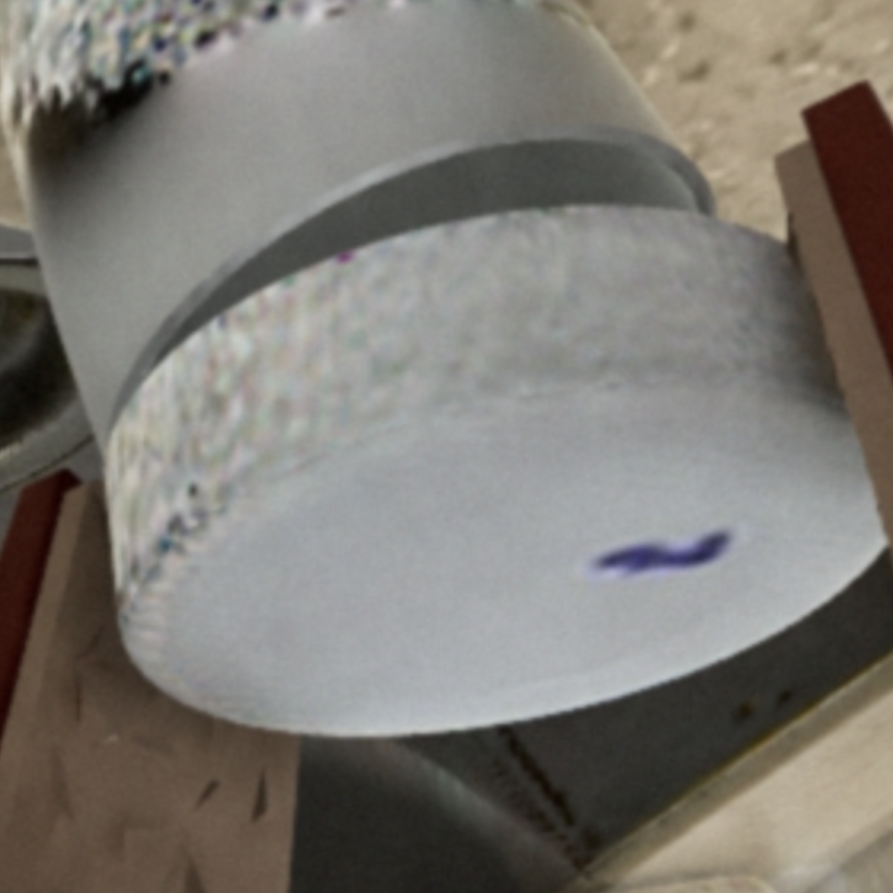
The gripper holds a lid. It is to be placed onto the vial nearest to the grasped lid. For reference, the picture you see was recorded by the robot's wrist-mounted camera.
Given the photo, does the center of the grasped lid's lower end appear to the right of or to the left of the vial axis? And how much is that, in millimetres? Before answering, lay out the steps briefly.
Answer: Leading end at [482, 433], vial at [426, 368]
Gap along the axis ≈ 5.4 mm
Pushed straight on, it lands at [443, 360]
Its miss has a component of 18.6 px to the right
Scale that way ≈ 16.99 px/mm
Offset = 18.6 / 16.99 = 1.1 mm
Answer: 1.1 mm right
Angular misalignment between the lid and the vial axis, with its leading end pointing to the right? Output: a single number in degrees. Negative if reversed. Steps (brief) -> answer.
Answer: Leading end at [482, 433]
10 mm back along its center line: [521, 596]
If it were straight, that would be at [562, 583]
The difference has a component of 42.5 px to the left
At about 18.76 px/mm, that's 42.5 / 18.76 = 2.3 mm
Its rear end leans asin(2.3 / 10) = 13° that way, so its leading end points to the right
Answer: 13
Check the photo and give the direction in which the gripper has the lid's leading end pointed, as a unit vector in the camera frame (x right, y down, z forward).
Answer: [-0.15, -0.80, 0.58]
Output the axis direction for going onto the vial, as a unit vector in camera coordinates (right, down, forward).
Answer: [-0.37, -0.74, 0.56]
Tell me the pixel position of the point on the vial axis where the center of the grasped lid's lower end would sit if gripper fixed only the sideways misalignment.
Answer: [465, 442]
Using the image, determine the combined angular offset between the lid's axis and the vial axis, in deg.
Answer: 13
